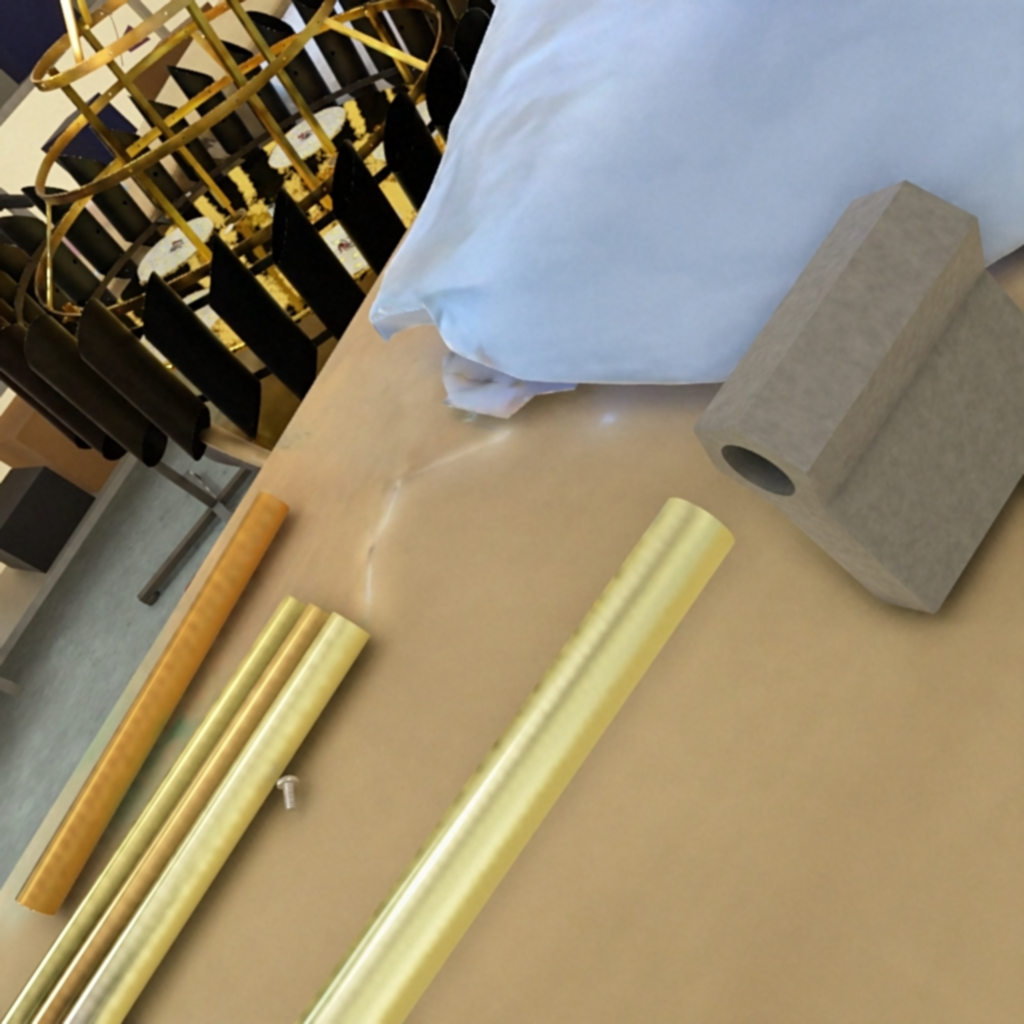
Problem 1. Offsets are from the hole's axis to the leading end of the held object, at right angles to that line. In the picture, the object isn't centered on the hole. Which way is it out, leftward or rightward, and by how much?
Leftward, 3 mm
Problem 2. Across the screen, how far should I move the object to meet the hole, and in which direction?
3 mm to the right
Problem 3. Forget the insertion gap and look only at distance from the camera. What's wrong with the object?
Too close to the camera.
